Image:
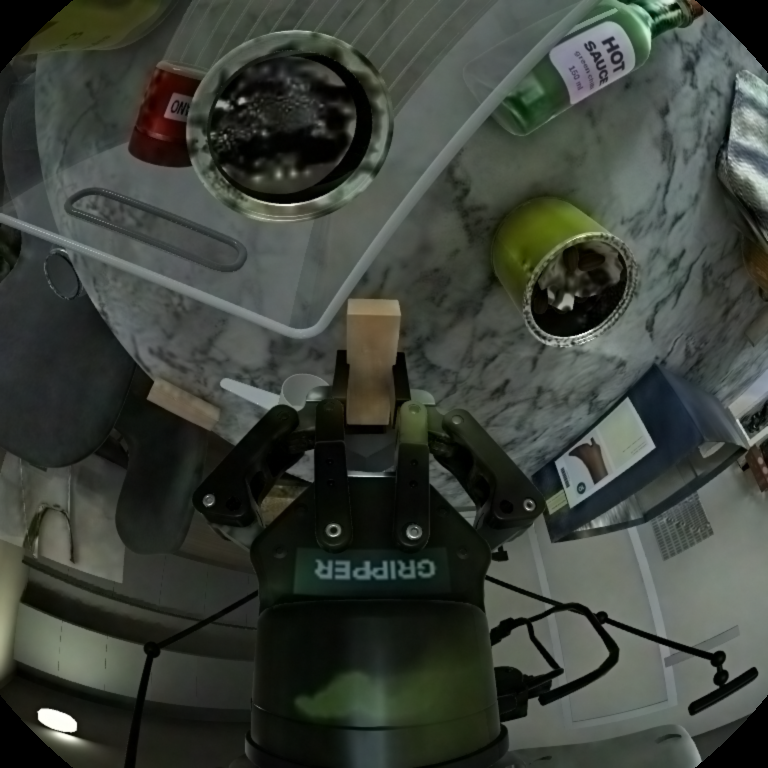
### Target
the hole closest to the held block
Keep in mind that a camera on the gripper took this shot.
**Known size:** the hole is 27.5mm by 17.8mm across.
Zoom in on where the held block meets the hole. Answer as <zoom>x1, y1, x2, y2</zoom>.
<zoom>290, 260, 490, 460</zoom>
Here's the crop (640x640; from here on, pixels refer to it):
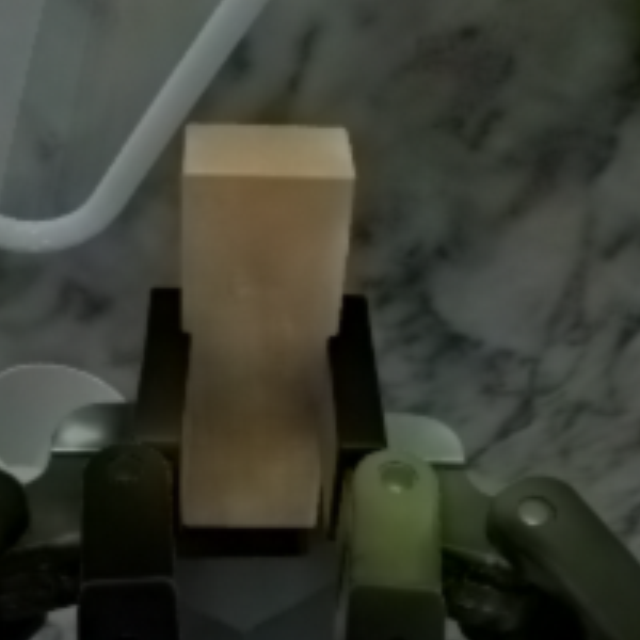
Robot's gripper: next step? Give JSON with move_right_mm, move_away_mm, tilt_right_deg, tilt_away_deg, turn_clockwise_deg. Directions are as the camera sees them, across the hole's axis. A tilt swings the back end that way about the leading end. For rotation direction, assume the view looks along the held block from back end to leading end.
{"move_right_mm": -2.1, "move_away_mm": 2.9, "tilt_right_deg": -1, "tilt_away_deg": -5, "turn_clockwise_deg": -1}
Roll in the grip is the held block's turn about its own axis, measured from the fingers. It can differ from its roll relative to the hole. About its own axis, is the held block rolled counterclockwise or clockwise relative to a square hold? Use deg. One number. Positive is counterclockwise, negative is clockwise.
+1.4
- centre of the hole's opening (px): (237, 520)
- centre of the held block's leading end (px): (248, 498)
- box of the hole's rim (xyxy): [169, 484, 309, 558]
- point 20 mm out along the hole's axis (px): (239, 457)
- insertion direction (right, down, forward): [-0.06, 0.68, 0.74]
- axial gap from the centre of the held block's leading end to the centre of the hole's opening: 11.2 mm
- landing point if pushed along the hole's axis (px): (247, 532)
